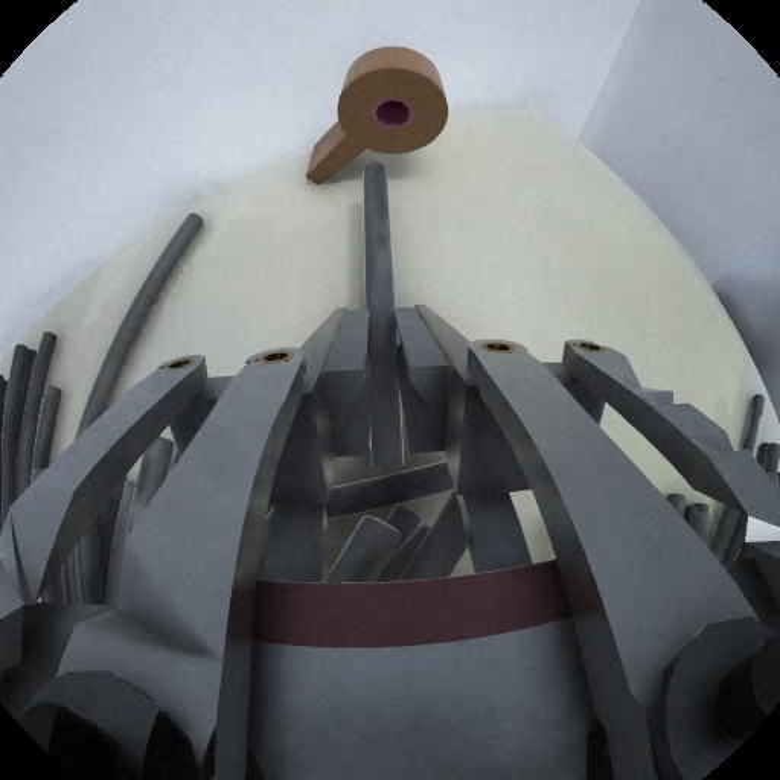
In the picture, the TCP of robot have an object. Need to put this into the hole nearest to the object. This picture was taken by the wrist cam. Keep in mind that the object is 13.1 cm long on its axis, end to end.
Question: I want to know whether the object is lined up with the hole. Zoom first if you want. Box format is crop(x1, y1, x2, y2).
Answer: crop(310, 50, 470, 210)
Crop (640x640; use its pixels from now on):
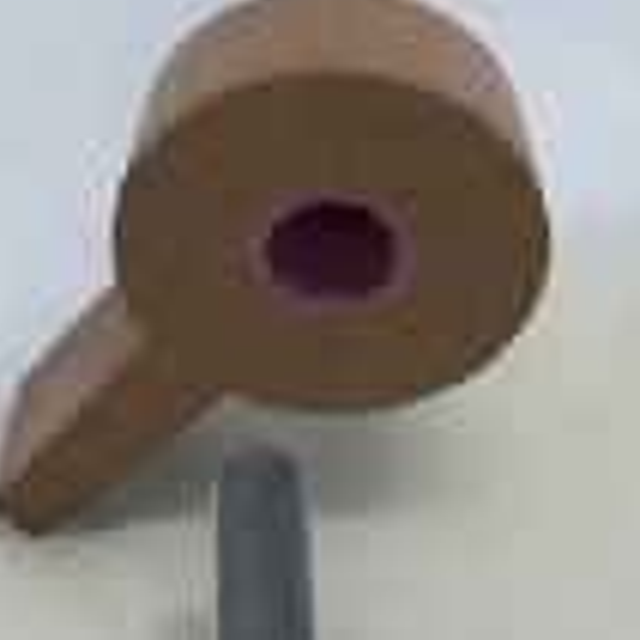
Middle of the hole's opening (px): (331, 254)
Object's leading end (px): (259, 470)
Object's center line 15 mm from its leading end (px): (262, 560)
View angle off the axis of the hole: 29°
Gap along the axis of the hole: 19.8 mm
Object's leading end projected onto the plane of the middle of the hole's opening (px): (265, 381)
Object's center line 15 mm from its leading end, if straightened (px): (254, 549)
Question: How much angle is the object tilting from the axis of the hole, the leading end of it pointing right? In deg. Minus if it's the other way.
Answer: -4
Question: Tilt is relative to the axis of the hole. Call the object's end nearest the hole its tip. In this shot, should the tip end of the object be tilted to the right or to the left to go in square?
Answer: It should be tilted to the right.
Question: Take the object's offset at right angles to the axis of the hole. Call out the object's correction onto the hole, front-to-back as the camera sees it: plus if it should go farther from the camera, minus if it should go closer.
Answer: -20.0 mm
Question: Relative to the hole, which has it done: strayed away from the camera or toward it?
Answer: away
